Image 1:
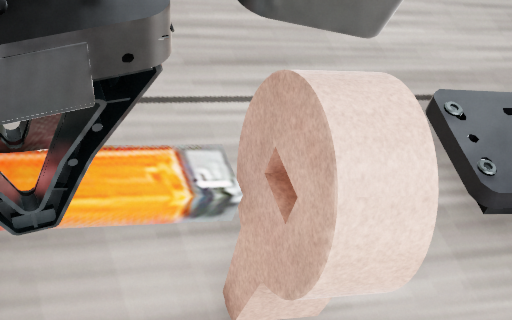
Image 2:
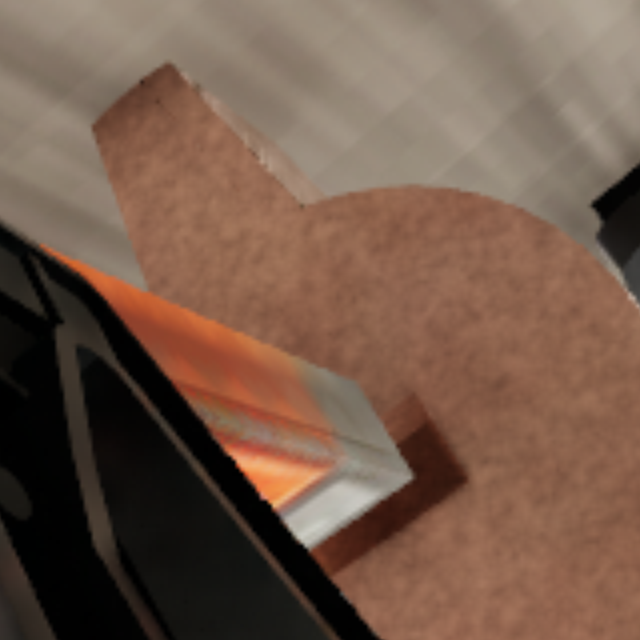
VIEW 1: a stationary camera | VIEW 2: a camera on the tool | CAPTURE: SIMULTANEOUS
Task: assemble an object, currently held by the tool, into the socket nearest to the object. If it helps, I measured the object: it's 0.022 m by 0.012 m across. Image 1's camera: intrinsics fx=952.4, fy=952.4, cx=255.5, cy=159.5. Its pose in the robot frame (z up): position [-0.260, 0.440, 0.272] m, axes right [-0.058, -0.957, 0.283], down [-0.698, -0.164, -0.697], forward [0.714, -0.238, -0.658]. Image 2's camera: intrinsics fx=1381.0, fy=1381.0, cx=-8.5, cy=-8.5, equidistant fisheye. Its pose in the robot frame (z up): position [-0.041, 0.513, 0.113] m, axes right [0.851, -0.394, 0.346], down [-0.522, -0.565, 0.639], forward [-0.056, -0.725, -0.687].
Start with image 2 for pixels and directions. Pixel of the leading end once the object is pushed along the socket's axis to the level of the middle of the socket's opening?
[370, 510]

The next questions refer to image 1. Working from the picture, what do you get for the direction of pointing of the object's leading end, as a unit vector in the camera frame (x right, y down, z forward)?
[0.90, -0.01, 0.43]

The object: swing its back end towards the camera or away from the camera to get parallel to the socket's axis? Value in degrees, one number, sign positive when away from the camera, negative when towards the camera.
+1

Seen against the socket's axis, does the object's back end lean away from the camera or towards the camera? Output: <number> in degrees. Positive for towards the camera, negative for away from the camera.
+1

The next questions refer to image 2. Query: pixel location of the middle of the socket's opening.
[362, 493]

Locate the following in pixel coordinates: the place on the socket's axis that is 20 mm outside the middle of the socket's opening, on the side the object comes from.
[290, 470]

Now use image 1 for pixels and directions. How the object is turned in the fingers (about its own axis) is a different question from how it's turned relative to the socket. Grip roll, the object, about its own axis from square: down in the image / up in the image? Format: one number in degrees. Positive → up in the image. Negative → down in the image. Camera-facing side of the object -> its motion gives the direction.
+1

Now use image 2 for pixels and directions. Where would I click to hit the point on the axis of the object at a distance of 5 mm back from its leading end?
[279, 485]

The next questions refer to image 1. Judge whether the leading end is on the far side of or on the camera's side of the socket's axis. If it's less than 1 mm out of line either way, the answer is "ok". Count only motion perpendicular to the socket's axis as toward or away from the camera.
Camera's side

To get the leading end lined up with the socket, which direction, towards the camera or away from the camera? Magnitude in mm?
2 mm away

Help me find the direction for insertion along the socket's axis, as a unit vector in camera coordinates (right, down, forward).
[0.91, -0.01, 0.41]

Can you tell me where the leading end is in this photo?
[227, 182]

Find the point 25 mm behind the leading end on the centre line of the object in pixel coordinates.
[152, 184]

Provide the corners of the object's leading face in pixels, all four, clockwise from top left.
[222, 144], [242, 195], [231, 220], [212, 169]

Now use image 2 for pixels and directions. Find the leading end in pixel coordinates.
[299, 490]

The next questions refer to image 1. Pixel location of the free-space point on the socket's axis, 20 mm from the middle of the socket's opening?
[223, 186]

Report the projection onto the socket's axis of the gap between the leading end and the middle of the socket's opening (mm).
20

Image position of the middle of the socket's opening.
[280, 184]

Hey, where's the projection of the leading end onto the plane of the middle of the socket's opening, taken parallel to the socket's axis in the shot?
[282, 180]

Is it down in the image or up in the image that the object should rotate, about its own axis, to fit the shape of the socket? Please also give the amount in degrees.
0°

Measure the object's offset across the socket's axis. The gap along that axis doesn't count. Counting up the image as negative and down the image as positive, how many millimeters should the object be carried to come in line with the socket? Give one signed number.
+1 mm

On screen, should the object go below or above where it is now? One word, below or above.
below
